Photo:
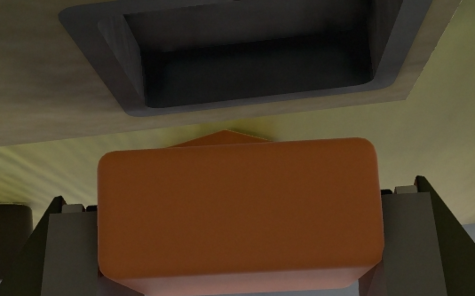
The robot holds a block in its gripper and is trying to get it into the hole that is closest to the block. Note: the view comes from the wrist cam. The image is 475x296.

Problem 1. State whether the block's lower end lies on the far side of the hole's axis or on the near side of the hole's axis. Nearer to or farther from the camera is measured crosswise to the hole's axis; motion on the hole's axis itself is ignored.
Far side

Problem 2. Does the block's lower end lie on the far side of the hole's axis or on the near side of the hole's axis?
Far side

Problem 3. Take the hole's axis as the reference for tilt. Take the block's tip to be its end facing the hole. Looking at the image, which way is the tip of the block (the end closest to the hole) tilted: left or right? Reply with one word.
right

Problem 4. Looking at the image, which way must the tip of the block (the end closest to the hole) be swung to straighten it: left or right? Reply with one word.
left

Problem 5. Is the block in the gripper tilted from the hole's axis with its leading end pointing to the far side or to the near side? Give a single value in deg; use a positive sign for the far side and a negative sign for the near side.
2

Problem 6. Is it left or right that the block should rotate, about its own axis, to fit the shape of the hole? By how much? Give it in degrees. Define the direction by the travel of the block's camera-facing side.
1° left

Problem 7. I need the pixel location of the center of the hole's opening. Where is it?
[255, 56]

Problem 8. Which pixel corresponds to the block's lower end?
[240, 172]

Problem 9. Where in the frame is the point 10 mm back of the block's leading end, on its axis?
[243, 249]

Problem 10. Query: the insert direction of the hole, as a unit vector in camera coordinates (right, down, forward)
[-0.10, -0.98, 0.16]

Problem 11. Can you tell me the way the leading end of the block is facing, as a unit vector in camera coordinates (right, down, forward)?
[-0.05, -0.98, 0.18]

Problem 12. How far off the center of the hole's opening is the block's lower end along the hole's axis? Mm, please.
14.0 mm

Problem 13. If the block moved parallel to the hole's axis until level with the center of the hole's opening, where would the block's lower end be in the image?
[229, 69]
